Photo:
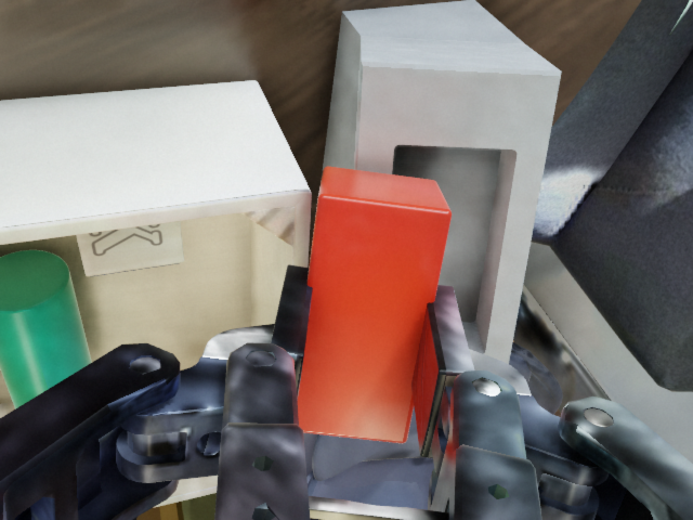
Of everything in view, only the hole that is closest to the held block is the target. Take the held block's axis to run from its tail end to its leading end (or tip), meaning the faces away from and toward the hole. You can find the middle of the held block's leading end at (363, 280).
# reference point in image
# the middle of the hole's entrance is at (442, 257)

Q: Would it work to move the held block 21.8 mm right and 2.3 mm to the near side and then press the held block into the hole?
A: No. Tilt the held block's tail end 2° left and 6° to the far side, pivoting on its leading end. Twist it 5° counterclockwise, as seen from its tail end. Then make that move, and guide it straight in.
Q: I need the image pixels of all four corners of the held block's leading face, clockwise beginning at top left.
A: (323, 164), (437, 179), (399, 384), (296, 372)
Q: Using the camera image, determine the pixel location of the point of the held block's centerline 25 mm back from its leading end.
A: (366, 320)
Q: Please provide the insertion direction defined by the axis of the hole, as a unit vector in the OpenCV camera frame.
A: [0.02, -0.44, 0.90]
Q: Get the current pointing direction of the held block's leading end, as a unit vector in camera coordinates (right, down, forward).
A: [0.00, -0.34, 0.94]
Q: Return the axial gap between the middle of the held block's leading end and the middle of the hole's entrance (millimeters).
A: 3.2 mm
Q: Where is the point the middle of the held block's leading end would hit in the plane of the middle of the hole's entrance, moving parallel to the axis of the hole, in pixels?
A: (363, 275)
